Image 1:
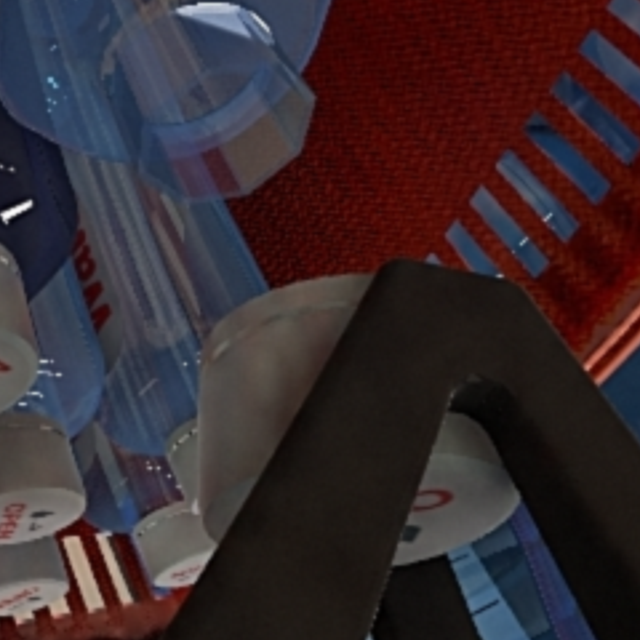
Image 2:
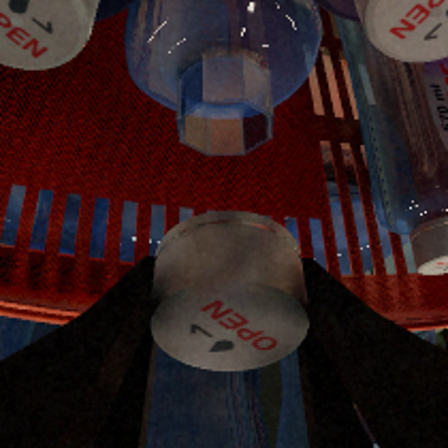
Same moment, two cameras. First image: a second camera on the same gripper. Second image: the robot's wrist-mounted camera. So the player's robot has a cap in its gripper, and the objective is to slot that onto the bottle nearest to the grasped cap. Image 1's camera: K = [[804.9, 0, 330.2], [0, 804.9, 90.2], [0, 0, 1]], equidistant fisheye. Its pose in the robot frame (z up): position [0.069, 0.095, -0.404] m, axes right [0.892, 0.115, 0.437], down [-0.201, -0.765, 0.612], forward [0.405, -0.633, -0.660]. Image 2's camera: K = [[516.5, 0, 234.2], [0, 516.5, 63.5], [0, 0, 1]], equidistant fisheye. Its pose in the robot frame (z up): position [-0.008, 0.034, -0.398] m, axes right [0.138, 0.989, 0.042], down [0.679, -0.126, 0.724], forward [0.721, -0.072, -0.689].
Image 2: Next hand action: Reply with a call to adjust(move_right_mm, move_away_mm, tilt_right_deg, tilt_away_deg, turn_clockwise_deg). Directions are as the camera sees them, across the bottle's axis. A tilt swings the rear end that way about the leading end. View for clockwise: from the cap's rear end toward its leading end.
adjust(0.6, 0.3, 1, 22, 0)

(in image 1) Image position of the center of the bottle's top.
(227, 137)

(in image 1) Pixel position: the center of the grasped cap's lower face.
(347, 362)

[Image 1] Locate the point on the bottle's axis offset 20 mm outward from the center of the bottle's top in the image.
(286, 244)

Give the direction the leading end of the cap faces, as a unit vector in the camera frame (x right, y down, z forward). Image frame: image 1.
[-0.07, -0.61, 0.79]

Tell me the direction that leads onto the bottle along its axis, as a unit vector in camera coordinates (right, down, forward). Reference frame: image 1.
[-0.44, -0.61, 0.66]

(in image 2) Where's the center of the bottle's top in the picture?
(225, 129)

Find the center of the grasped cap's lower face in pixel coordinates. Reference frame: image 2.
(228, 263)

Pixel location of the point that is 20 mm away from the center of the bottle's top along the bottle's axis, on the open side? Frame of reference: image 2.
(228, 196)

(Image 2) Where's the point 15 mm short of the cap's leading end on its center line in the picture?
(229, 315)

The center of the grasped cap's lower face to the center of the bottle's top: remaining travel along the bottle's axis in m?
0.037 m

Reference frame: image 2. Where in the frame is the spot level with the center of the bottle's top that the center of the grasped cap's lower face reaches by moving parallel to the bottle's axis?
(223, 128)

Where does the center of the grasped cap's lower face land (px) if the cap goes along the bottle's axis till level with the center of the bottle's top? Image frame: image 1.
(224, 140)

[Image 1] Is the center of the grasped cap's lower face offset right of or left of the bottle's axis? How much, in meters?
left, 0.001 m

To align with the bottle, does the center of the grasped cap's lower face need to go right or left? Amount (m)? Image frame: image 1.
right, 0.001 m
